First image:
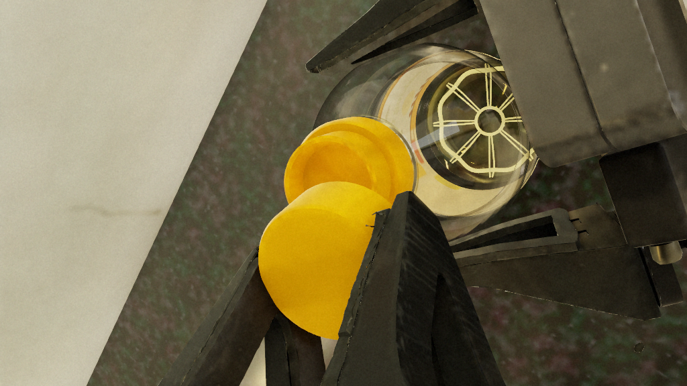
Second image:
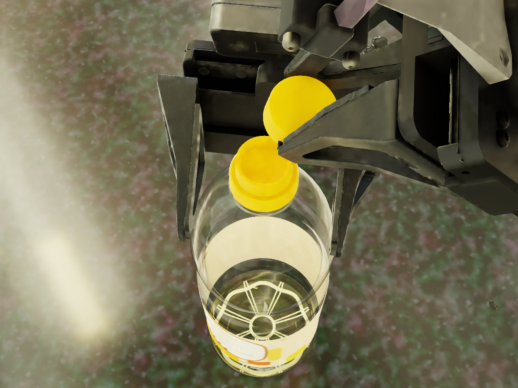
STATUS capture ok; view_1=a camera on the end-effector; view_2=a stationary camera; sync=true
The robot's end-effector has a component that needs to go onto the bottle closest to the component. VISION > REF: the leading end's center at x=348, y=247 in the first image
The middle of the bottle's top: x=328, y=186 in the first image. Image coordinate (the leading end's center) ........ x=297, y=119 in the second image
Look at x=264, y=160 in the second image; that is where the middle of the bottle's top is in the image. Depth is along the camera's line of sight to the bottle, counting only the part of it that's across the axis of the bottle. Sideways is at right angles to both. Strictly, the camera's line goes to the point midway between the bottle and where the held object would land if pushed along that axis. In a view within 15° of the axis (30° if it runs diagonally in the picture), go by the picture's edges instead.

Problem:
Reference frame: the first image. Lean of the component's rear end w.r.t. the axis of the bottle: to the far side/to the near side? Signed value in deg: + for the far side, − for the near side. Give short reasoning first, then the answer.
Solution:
Leading end at x=348, y=247
10 mm back along its center line: x=328, y=270
If it were straight, that would be at x=328, y=260
The difference has a component of 5.6 px to the far side
At about 4.64 px/mm, that's 5.6 / 4.64 = 1.2 mm
Its rear end leans asin(1.2 / 10) = 7° that way, so its leading end points to the near side
Answer: 7
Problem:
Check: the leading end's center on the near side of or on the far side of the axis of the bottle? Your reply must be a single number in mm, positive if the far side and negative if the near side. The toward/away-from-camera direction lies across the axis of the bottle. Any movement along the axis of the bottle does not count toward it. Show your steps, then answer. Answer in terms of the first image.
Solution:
The first image: leading end at x=348, y=247, bottle at x=328, y=186
The second image: leading end at x=297, y=119, bottle at x=264, y=160
Let g be the gap along the axis, d the offset away from the first image's camera, and s the offset downward in the first image
s ≈ 14.1 mm
In the first image it looks 0.8 mm out along the axis: 0.43 g + 0.9 d - 0.11 s = 0.8
In the second image it looks 16.8 mm out along the axis: 0.47 g - 0.88 d + 0.02 s = 16.8
Solving: g = 21.1 mm, d = -7.5 mm
Answer: -7.5
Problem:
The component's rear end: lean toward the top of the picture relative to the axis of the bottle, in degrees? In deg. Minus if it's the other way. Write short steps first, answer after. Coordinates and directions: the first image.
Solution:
Leading end at x=348, y=247
10 mm back along its center line: x=328, y=270
If it were straight, that would be at x=328, y=260
The difference has a component of 8.6 px toward the bottom of the picture
At about 5.28 px/mm, that's 8.6 / 5.28 = 1.6 mm
Its rear end leans asin(1.6 / 10) = 9° that way, so its leading end points toward the top of the picture
Answer: -9
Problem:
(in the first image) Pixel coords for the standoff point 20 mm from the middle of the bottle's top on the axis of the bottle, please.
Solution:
x=290, y=201
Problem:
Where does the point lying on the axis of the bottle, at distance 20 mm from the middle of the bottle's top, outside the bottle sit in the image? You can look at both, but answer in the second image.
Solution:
x=263, y=137
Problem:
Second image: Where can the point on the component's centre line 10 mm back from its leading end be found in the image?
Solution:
x=302, y=109
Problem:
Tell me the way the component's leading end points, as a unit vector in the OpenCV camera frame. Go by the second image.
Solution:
[-0.16, 0.31, 0.94]
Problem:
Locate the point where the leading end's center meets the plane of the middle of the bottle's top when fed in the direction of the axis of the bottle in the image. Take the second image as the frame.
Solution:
x=295, y=144
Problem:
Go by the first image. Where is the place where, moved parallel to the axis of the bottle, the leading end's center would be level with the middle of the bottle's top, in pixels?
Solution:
x=380, y=225
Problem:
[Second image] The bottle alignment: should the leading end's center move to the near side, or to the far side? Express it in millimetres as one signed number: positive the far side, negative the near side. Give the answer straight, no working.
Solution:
-8.4
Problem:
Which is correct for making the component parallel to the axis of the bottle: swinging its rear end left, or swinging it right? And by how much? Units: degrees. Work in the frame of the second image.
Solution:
left, 10 degrees
